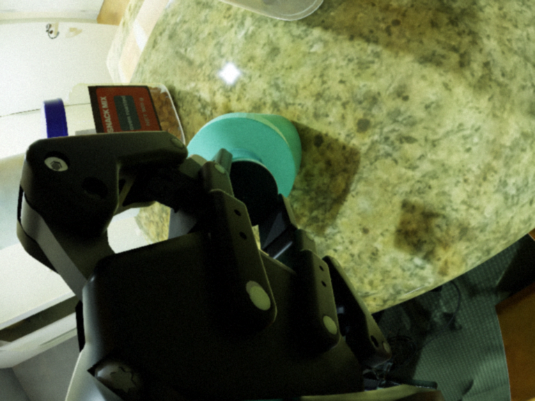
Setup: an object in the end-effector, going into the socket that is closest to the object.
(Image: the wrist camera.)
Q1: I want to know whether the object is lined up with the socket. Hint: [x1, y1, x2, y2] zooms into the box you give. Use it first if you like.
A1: [170, 70, 320, 220]
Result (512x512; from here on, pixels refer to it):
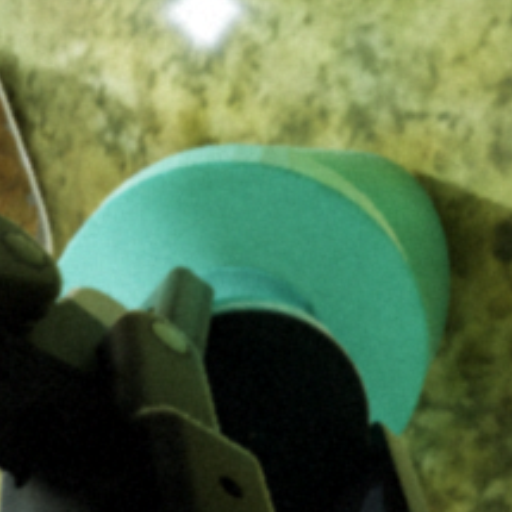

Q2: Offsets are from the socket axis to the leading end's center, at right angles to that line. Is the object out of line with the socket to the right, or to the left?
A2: right

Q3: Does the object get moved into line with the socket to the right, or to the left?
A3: left

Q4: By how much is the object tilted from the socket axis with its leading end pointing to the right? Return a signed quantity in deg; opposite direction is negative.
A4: -7

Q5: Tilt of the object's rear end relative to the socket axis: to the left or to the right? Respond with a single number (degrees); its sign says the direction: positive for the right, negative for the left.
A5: 7

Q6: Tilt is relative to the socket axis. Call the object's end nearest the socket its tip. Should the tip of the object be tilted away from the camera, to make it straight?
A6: No

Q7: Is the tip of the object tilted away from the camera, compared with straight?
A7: Yes

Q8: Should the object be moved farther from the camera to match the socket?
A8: Yes
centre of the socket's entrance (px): [231, 357]
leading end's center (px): [243, 407]
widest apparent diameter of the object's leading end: 226 px
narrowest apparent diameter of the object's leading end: 213 px
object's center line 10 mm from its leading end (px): [249, 425]
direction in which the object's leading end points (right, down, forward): [-0.20, -0.35, 0.92]
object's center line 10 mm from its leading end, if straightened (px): [240, 434]
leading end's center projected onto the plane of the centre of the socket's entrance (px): [250, 332]
